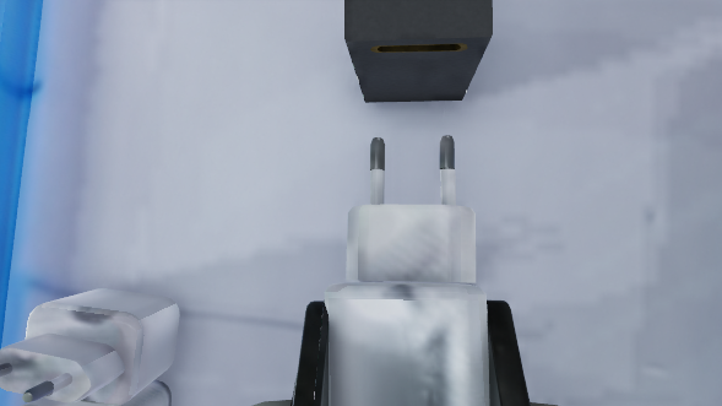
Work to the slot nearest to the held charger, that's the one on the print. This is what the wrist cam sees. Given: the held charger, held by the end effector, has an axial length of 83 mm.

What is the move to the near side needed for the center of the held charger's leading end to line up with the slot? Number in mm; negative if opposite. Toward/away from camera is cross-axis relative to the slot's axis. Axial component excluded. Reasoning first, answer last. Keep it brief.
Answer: Leading end at (411, 136), slot at (418, 48)
Gap along the axis ≈ 26.7 mm
Pushed straight in, it lands at (411, 36)
Its miss has a component of 12.3 px to the near side
Scale that way ≈ 1.24 px/mm
Offset = 12.3 / 1.24 = 9.9 mm
Answer: -9.9
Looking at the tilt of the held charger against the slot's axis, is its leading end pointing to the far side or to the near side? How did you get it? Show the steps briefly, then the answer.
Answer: If it were straight, the held charger would be seen about 81° from end-on
It's seen about 75° from end-on
Its tail end leans 81 - 75 = 6° to the near side, so its leading end points to the far side
Answer: Far side
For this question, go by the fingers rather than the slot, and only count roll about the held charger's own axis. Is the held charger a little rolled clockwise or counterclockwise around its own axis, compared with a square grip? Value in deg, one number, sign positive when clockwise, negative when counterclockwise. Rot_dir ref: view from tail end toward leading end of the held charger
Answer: -8
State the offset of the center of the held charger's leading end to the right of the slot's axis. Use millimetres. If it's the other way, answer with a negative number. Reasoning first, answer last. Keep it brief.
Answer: Leading end at (411, 136), slot at (418, 48)
Gap along the axis ≈ 26.7 mm
Pushed straight in, it lands at (411, 36)
Its miss has a component of 7.7 px left
Scale that way ≈ 3.65 px/mm
Offset = 7.7 / 3.65 = 2.1 mm
Answer: -2.1
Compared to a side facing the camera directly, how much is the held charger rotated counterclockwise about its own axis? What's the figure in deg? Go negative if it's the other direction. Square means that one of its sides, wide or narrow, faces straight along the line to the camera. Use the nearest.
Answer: 5
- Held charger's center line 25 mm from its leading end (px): (411, 230)
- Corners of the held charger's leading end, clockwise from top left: (369, 135), (453, 133), (453, 136), (372, 139)
